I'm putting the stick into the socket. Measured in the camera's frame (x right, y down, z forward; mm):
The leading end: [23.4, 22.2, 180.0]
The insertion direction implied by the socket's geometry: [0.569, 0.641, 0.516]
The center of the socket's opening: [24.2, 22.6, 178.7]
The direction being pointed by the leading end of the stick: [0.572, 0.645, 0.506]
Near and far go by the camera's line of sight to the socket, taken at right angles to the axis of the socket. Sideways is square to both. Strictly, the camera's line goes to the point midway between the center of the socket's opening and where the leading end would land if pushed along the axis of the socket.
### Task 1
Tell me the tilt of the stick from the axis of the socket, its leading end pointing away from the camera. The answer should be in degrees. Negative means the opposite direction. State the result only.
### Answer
-1
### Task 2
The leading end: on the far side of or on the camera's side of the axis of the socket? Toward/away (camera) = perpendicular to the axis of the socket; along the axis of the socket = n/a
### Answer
far side
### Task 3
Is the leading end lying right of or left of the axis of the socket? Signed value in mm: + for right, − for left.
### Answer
-0.4
